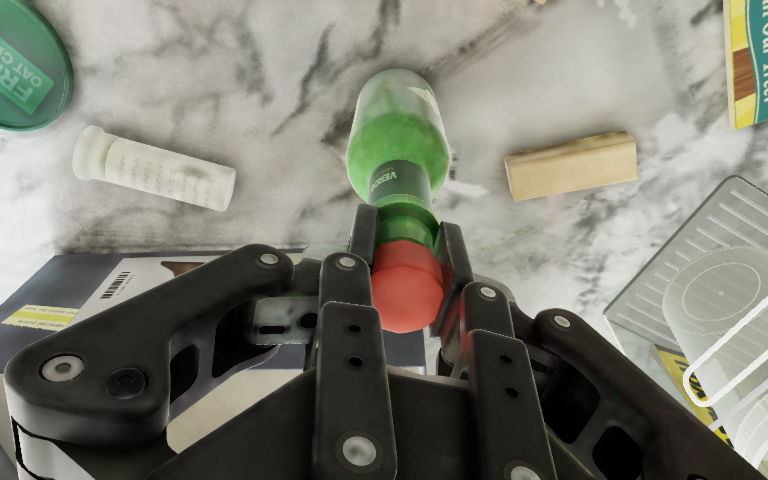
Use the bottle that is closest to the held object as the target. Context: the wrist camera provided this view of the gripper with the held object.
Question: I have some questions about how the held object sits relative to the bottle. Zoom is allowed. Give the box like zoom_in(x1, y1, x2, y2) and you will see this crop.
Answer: zoom_in(350, 200, 460, 310)
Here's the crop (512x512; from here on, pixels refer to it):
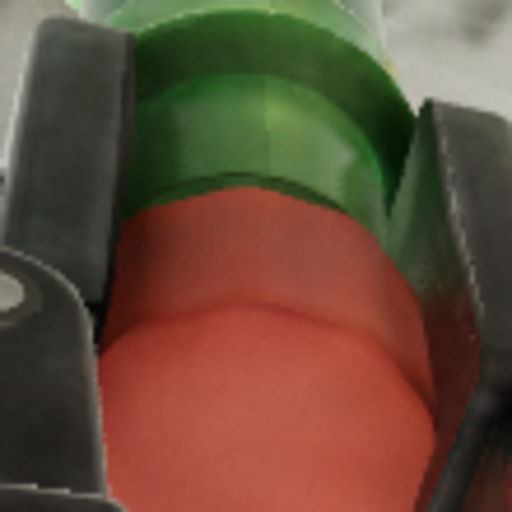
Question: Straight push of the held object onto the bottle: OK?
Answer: Not yet. Swing the held object's rear end 4° away from the viewer, pivoting on its leading end. Then slide it straight on.
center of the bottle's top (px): [236, 303]
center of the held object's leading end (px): [240, 345]
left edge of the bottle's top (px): [83, 305]
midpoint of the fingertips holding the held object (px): [242, 173]
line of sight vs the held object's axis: 31°
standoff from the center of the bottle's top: 4.3 mm
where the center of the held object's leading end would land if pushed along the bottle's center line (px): [239, 308]
